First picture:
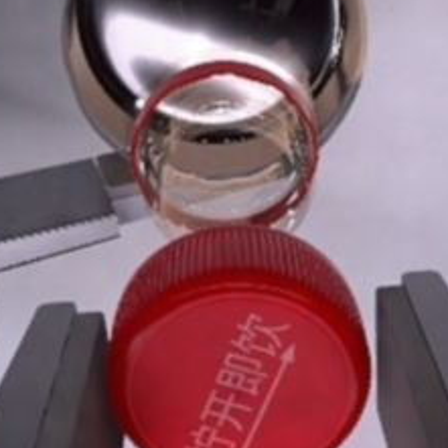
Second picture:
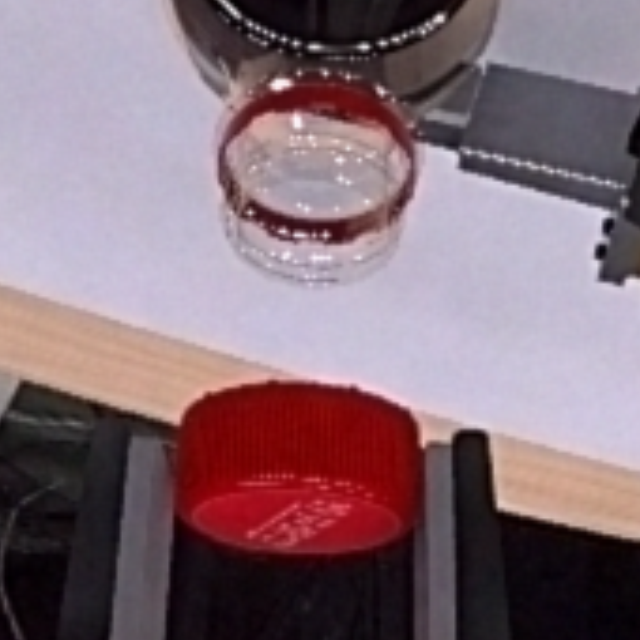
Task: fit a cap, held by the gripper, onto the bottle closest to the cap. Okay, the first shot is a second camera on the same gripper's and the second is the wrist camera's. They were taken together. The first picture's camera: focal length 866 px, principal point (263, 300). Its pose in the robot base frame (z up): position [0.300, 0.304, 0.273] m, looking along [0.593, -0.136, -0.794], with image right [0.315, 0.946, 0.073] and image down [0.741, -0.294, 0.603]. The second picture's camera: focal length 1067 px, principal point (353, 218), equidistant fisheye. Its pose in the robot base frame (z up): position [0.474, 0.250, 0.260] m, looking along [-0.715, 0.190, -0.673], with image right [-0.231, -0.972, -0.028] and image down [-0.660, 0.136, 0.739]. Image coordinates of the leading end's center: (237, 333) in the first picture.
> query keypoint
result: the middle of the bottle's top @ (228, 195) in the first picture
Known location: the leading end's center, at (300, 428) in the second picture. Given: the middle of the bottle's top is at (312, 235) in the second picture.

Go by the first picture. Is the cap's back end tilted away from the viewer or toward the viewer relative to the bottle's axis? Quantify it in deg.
Toward, 8°
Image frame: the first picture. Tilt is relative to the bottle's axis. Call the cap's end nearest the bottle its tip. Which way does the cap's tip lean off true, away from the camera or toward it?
Away
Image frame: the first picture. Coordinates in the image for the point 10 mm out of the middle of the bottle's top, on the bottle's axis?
(231, 231)
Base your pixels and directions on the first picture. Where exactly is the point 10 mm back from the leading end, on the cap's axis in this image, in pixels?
(239, 379)
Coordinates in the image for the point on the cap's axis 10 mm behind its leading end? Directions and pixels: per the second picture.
(297, 504)
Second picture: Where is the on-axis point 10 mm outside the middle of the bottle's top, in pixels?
(308, 290)
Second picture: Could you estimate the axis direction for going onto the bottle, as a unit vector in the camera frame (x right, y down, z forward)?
[0.03, -0.74, 0.67]
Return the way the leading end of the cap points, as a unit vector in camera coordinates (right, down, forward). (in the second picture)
[0.02, -0.83, 0.56]
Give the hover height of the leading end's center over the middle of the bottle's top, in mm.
32.3 mm
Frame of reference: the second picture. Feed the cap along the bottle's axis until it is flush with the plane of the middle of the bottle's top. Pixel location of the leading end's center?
(314, 233)
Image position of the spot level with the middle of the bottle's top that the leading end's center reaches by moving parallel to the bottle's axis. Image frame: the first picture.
(227, 198)
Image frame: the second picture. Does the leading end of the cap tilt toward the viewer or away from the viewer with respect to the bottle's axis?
Toward
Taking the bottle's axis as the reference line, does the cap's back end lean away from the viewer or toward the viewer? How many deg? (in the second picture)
Away, 8°
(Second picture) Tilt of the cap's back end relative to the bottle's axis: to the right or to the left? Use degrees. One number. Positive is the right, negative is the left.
+1
